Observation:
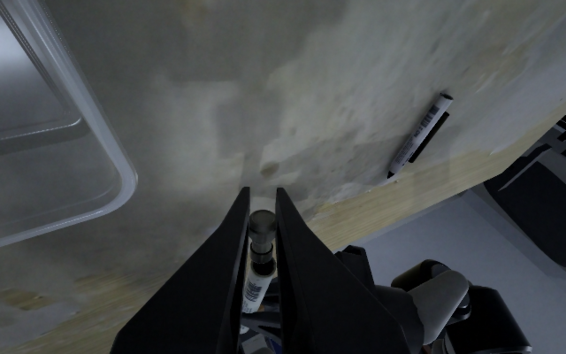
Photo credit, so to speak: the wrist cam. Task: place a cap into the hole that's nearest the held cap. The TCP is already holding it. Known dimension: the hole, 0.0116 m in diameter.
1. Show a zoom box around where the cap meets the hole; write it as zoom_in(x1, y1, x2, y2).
zoom_in(210, 210, 320, 320)
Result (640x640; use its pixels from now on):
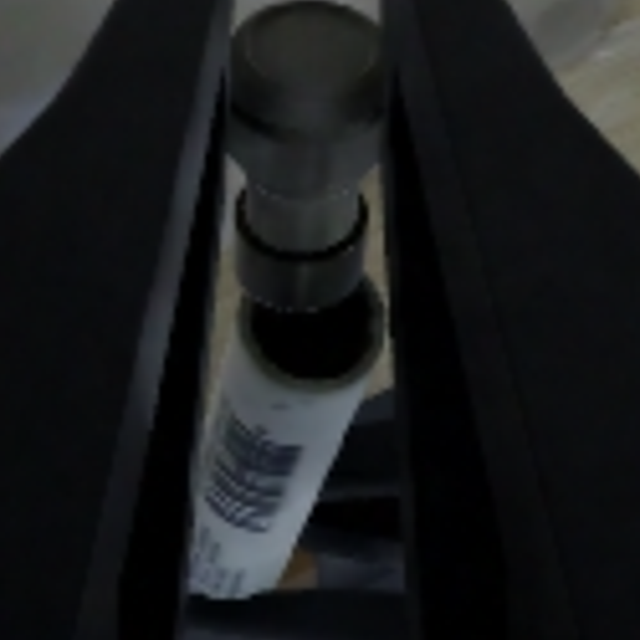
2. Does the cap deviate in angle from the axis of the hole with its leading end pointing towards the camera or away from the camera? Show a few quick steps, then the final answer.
Leading end at [298, 262]
20 mm back along its center line: [308, 88]
If it were straight, that would be at [338, 141]
The difference has a component of 46.7 px away from the camera
At about 10.68 px/mm, that's 46.7 / 10.68 = 4.4 mm
Its tail end leans asin(4.4 / 20) = 13° that way, so its leading end points towards the camera
Answer: towards
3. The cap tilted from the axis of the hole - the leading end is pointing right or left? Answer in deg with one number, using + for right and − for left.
11
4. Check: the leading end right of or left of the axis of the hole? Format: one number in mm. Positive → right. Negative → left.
-3.0
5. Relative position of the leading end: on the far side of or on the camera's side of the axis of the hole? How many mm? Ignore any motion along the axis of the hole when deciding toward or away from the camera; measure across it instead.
2.8 mm to the camera's side
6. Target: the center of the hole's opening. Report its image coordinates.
[313, 317]
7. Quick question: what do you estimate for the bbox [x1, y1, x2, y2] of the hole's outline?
[250, 259, 375, 380]
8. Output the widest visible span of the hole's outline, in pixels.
127
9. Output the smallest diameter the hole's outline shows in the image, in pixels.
118
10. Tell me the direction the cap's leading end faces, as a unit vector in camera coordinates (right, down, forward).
[-0.08, 0.86, 0.51]
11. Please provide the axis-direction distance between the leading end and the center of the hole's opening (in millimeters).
14.3
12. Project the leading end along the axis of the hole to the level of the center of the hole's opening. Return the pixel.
[274, 334]
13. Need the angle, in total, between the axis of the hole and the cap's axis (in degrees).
17
